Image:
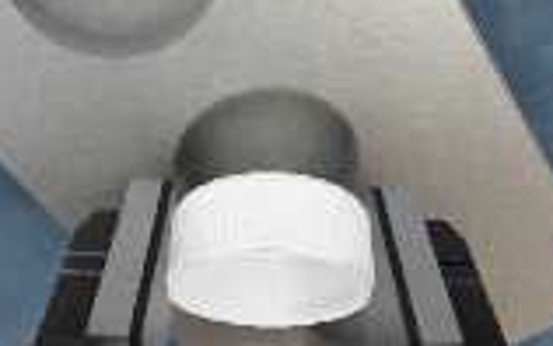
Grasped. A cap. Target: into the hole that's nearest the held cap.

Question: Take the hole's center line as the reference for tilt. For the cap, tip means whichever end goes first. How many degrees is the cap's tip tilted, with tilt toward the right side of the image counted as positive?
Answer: 8.5°
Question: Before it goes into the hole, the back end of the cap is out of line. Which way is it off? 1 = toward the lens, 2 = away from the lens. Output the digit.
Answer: 2
